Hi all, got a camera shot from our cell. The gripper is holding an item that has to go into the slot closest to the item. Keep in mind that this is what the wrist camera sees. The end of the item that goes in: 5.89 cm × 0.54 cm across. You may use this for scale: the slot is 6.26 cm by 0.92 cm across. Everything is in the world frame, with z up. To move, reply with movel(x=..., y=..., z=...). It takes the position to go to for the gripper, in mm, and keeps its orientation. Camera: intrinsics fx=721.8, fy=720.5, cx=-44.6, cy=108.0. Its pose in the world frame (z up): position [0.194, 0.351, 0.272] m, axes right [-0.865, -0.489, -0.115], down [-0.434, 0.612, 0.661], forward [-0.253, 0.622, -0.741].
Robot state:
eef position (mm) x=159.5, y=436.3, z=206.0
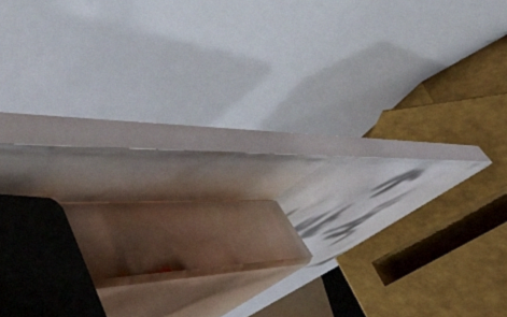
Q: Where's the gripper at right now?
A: x=159.5, y=436.3, z=206.0
